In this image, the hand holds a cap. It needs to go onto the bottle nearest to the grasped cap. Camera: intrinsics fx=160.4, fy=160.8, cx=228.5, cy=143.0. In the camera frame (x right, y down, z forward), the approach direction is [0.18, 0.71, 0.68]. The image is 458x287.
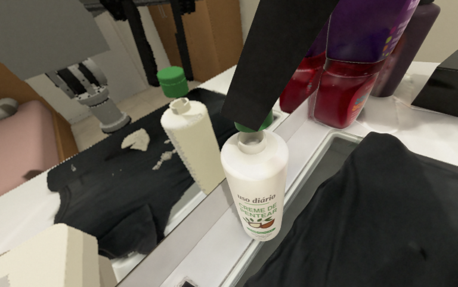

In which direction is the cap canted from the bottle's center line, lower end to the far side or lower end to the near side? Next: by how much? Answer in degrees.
7° to the near side
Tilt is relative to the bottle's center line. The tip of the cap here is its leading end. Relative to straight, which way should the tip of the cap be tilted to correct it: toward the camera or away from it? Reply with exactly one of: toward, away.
away
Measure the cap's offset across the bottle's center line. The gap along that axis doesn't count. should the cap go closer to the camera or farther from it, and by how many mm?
closer to the camera, 2.1 mm
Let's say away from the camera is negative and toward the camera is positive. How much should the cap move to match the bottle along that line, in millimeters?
+2.1 mm
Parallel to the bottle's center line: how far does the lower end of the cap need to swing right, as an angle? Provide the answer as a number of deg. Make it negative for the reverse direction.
-5
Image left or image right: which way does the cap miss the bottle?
Image right
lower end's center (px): [253, 121]
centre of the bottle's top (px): [251, 136]
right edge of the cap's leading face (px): [273, 117]
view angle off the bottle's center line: 48°
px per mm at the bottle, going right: 1.1
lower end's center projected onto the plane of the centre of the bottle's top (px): [255, 134]
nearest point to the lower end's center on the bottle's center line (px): [249, 123]
